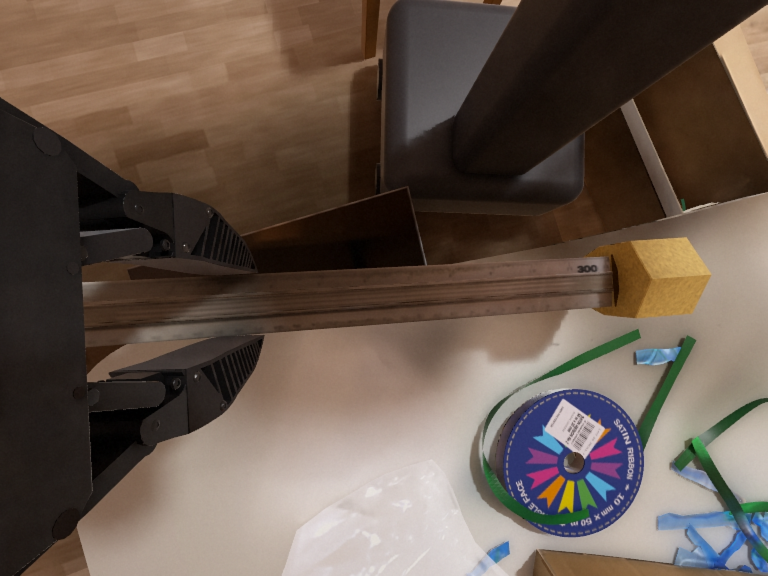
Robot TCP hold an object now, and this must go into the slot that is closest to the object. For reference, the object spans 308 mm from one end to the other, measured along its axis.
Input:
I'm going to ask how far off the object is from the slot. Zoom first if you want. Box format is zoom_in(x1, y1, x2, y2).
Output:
zoom_in(450, 130, 690, 370)
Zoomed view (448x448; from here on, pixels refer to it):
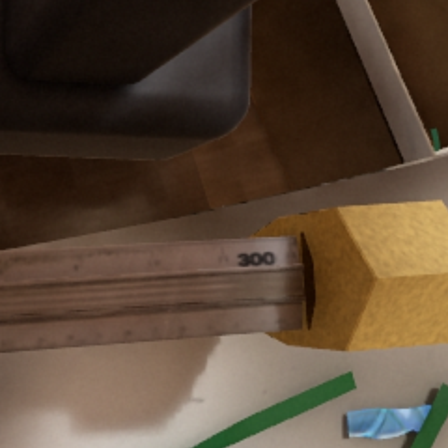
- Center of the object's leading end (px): (301,282)
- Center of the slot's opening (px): (309,280)
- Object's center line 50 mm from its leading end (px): (166,291)
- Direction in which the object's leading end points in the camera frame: [0.98, -0.06, 0.17]
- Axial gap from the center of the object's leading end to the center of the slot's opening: 3.3 mm
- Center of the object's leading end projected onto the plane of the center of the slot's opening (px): (310,281)
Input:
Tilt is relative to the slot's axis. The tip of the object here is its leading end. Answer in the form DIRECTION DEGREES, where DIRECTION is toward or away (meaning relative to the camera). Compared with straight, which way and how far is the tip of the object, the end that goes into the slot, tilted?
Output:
away 5
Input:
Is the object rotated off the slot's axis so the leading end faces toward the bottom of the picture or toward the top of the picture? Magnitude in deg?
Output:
Down, 1°
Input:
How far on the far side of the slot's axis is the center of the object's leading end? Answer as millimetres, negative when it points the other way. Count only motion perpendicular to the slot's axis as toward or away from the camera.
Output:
-0.4
